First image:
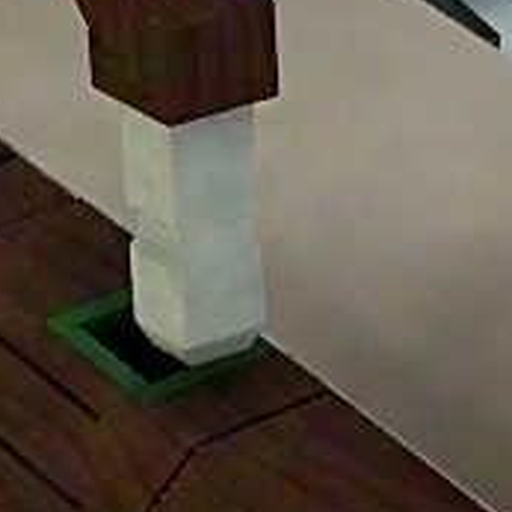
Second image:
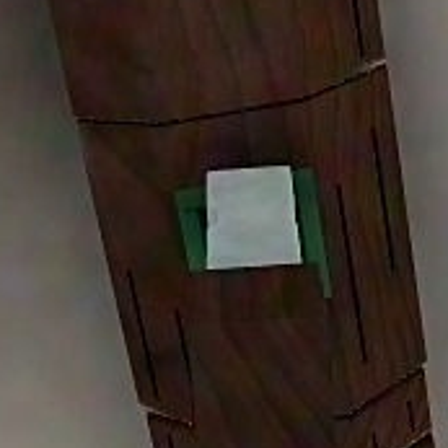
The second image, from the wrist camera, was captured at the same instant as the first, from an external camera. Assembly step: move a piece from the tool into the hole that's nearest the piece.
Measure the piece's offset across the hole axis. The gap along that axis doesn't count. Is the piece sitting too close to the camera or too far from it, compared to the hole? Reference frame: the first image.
Too close

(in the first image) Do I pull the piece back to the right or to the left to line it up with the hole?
left

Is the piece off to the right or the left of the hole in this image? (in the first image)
The right

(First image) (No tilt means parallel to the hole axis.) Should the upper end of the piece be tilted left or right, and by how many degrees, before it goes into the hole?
Right, 7 degrees

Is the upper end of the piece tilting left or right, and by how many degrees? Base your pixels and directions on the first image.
Left, 7 degrees

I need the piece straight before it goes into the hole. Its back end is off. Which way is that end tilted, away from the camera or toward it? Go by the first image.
Away from the camera.

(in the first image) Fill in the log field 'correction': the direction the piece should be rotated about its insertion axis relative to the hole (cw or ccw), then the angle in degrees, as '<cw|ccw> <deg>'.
ccw 6

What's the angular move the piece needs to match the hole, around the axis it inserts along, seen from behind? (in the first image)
6 degrees counterclockwise
